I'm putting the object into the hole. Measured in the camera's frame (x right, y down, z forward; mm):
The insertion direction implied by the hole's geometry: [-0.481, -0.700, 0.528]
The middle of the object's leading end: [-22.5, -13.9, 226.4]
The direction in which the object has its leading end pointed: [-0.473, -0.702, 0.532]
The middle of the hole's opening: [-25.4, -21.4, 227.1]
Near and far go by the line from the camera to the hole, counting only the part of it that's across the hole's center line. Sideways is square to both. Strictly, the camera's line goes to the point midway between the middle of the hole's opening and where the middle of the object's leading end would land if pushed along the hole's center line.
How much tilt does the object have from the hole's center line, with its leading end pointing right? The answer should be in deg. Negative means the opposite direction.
0
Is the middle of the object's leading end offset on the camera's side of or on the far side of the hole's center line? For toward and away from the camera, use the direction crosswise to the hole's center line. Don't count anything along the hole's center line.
Far side
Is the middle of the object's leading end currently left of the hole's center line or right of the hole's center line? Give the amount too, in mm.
Left, 1.6 mm
